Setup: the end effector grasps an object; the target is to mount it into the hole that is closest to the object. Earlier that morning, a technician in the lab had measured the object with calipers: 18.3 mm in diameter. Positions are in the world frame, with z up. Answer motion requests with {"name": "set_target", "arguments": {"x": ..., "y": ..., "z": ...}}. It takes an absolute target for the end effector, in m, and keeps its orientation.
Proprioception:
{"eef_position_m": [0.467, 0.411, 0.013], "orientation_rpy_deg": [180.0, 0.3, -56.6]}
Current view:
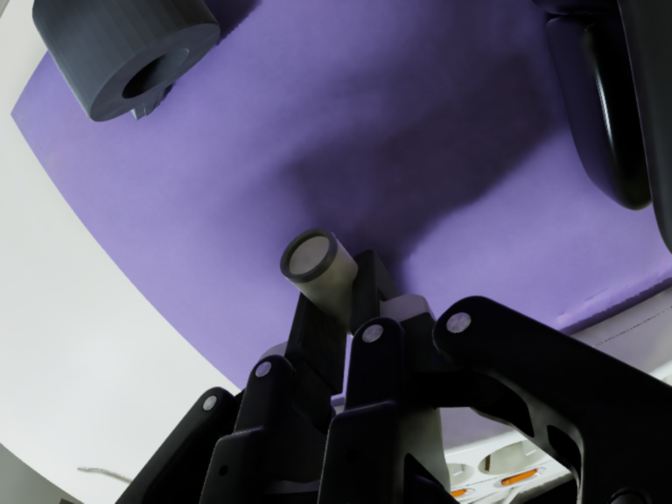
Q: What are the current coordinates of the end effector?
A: [0.467, 0.411, 0.013]
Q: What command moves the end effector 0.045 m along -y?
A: {"name": "set_target", "arguments": {"x": 0.467, "y": 0.366, "z": 0.013}}
